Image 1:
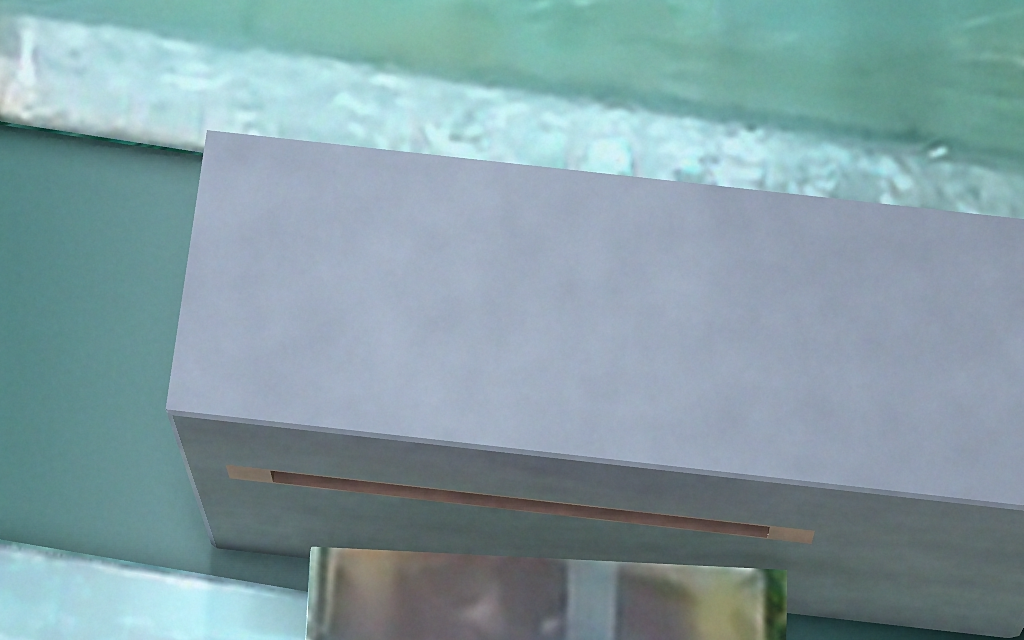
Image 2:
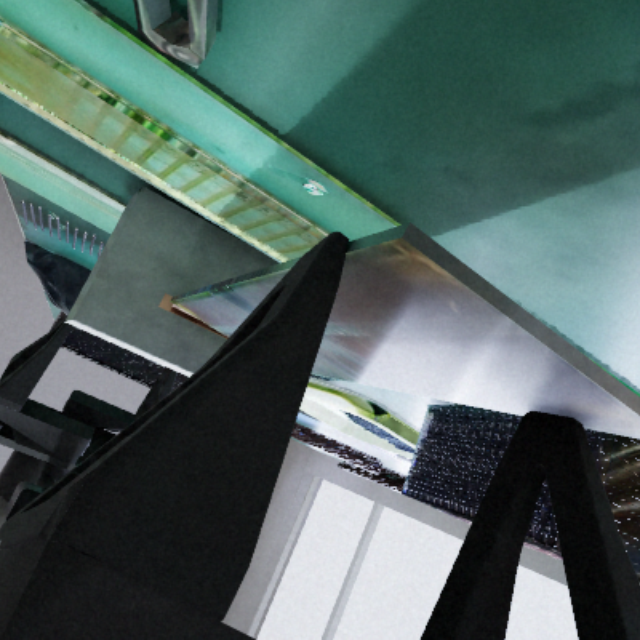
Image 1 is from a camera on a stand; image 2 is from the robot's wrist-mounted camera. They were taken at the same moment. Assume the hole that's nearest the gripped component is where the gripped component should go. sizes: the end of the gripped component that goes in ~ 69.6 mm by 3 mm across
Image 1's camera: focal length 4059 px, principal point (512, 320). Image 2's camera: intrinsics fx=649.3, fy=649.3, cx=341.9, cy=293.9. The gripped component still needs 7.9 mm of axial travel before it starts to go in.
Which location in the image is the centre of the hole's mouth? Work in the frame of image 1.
(519, 504)
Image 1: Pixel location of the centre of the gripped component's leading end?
(549, 556)
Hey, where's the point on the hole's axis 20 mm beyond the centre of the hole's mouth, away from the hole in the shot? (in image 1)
(503, 637)
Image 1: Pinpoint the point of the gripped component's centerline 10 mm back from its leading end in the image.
(547, 623)
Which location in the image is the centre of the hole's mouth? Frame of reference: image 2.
(231, 333)
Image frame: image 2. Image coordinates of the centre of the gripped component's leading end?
(225, 333)
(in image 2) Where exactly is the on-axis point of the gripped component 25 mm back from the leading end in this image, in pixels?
(236, 333)
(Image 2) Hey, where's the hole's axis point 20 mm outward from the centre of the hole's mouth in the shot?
(243, 333)
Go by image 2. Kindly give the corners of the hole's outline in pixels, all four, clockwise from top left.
(175, 299), (287, 354), (282, 365), (170, 310)
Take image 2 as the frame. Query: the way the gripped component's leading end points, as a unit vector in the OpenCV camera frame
[-0.38, 0.05, 0.92]
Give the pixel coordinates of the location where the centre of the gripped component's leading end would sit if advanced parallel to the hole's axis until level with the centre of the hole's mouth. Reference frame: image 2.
(221, 333)
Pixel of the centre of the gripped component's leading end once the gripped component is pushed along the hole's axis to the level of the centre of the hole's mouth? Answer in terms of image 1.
(555, 504)
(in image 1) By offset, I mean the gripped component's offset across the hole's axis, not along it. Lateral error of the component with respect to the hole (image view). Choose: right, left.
Right
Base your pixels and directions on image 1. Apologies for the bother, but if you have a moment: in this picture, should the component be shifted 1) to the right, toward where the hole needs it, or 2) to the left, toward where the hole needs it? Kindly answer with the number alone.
2
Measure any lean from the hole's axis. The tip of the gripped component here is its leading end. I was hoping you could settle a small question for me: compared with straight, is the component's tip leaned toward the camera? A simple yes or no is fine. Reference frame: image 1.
No
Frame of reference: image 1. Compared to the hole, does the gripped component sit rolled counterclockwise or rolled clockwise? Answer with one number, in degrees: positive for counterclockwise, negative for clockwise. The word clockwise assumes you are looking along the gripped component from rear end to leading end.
-6.6
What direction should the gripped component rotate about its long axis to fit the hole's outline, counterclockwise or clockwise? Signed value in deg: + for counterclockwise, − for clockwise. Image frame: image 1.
6.6
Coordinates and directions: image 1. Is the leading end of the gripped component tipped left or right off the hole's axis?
left
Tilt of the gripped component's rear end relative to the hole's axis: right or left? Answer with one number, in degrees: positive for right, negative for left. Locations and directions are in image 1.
4.5
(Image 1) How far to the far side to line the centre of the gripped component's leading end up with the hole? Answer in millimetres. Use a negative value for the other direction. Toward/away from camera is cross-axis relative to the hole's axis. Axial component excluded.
2.4
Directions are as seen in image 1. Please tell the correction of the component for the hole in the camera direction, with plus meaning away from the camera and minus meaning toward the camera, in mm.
+2.4 mm
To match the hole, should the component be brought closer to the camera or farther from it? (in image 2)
Farther
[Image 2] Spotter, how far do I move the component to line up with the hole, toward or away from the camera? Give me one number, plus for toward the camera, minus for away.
-5.8 mm
